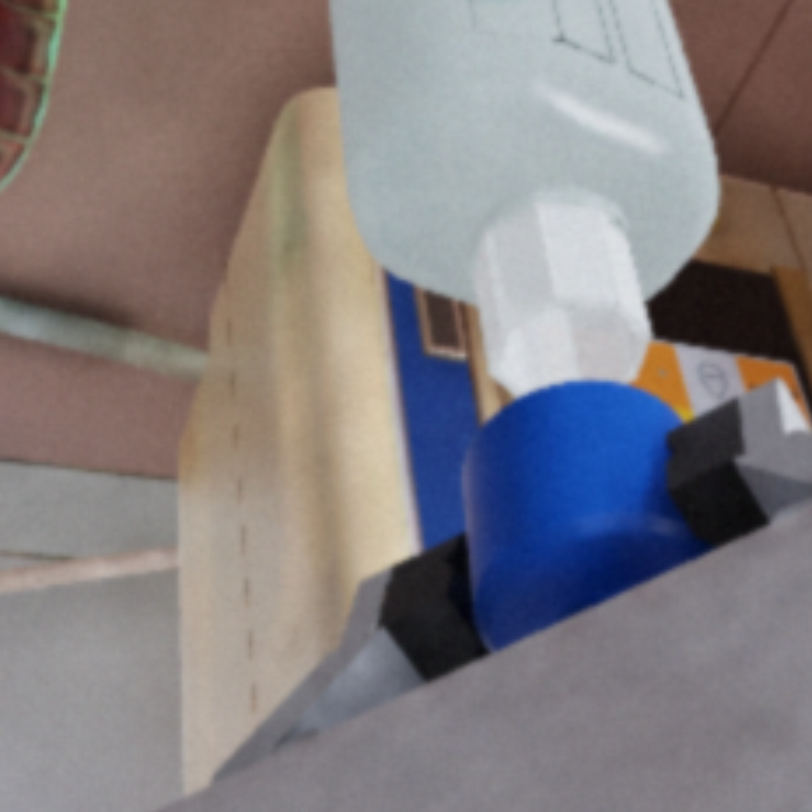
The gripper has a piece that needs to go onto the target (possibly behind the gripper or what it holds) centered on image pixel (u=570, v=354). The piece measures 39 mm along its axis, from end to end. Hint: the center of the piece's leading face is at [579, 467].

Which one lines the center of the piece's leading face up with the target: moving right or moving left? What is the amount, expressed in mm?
Right, 1.7 mm

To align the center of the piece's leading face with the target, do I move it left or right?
Right

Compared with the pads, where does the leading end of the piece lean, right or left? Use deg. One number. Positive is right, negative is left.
-1

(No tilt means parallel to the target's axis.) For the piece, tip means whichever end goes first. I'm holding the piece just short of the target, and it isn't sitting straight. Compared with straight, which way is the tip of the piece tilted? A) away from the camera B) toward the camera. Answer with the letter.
A

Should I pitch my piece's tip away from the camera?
No.

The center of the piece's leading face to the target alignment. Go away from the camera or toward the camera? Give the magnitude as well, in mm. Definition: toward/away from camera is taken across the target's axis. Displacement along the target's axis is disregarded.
Away, 12.9 mm

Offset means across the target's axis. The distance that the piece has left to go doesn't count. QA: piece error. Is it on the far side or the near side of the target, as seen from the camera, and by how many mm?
Near side, 12.9 mm

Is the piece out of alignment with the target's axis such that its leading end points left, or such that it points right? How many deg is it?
Right, 1°
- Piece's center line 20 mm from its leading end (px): [599, 584]
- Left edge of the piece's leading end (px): [464, 489]
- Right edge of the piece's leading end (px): [694, 445]
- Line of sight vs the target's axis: 48°
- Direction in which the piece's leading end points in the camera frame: [-0.14, -0.66, 0.74]
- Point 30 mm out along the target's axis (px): [604, 522]
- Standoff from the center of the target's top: 30.2 mm
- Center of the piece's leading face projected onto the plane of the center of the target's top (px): [545, 294]
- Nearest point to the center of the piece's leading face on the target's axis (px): [605, 524]
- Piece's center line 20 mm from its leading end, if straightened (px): [606, 601]
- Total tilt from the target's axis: 10°
